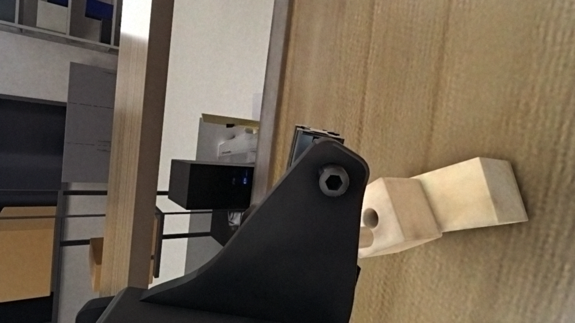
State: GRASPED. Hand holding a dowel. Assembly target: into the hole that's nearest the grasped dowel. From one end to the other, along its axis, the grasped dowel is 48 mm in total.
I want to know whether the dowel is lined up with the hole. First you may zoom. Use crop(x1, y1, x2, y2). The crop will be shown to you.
crop(320, 180, 430, 290)
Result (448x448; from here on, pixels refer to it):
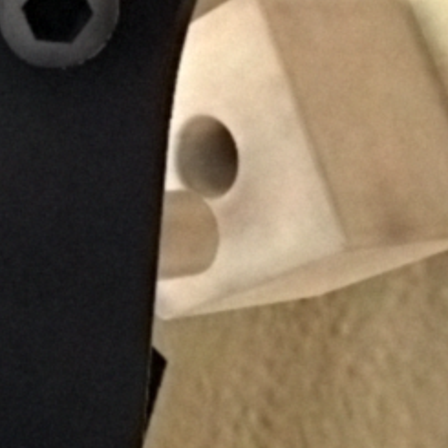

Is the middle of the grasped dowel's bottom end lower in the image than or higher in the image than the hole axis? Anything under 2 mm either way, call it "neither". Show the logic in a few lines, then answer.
Leading end at (188,231), hole at (203,157)
Gap along the axis ≈ 7.0 mm
Pushed straight in, it lands at (232,227)
Its miss has a component of 72.2 px toward the bottom of the picture
Scale that way ≈ 9.02 px/mm
Offset = 72.2 / 9.02 = 8.0 mm
So: lower

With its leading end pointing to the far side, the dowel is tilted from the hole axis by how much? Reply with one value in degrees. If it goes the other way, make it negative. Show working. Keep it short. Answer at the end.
Leading end at (188,231)
10 mm back along its center line: (122,240)
If it were straight, that would be at (122,238)
The difference has a component of 0.4 px to the far side
At about 6.74 px/mm, that's 0.4 / 6.74 = 0.1 mm
Its back end leans asin(0.1 / 10) = 1° that way, so its leading end points to the near side
So: -1

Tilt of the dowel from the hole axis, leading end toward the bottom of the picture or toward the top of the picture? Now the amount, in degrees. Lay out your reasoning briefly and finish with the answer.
Leading end at (188,231)
10 mm back along its center line: (122,240)
If it were straight, that would be at (122,238)
The difference has a component of 2.1 px toward the bottom of the picture
At about 9.8 px/mm, that's 2.1 / 9.8 = 0.2 mm
Its back end leans asin(0.2 / 10) = 1° that way, so its leading end points toward the top of the picture
So: up, 1 deg

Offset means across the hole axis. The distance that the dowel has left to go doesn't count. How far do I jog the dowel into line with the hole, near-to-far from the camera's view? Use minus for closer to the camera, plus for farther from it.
+2.9 mm

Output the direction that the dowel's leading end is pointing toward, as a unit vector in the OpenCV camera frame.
[0.83, 0.04, 0.56]

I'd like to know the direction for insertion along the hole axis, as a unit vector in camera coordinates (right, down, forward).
[0.83, 0.06, 0.56]

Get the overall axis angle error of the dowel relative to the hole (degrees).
1 deg
